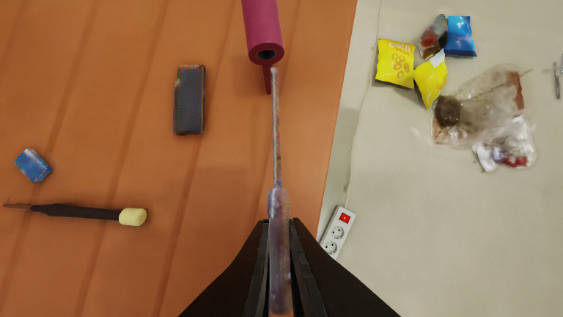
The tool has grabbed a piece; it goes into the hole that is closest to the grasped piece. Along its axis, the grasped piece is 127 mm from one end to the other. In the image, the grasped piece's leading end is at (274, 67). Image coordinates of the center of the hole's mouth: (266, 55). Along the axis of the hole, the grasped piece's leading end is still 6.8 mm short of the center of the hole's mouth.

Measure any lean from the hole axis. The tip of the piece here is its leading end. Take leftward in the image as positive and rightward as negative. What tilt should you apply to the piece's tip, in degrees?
6°

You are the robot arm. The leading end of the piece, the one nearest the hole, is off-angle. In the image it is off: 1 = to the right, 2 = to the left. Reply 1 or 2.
1

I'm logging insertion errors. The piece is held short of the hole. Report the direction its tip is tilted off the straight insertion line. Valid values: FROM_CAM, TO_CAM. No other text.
FROM_CAM

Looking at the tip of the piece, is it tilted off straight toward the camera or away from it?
Away

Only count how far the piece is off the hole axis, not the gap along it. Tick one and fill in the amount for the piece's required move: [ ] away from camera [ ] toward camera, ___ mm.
Toward camera, 3 mm

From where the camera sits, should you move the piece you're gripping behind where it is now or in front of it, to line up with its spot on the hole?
In front

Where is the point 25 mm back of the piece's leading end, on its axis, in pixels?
(275, 104)

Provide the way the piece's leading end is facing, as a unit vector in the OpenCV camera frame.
[-0.03, -0.97, 0.24]

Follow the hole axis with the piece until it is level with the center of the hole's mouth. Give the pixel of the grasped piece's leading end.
(273, 57)

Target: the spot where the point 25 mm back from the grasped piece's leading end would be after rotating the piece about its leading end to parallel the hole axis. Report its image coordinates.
(280, 107)
